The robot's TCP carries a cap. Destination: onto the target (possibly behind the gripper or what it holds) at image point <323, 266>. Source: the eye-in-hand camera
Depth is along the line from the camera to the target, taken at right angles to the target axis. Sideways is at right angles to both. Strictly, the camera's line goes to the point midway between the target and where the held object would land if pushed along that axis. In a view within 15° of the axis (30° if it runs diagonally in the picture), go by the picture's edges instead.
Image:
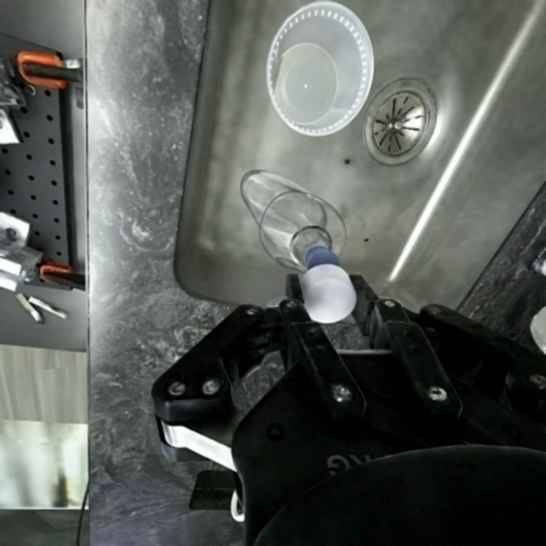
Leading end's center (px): (324, 286)
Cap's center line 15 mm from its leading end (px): (328, 300)
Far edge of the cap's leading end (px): (335, 304)
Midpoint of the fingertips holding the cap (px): (324, 287)
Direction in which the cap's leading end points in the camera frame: [0.00, -0.49, 0.87]
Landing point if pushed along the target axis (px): (322, 282)
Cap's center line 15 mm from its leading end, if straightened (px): (331, 299)

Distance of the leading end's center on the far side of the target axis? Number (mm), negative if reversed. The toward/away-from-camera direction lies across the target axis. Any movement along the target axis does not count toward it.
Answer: 9.9

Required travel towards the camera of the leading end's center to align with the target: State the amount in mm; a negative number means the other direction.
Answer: 9.9

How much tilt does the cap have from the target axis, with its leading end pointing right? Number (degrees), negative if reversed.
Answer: 6

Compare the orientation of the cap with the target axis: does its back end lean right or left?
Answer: Left
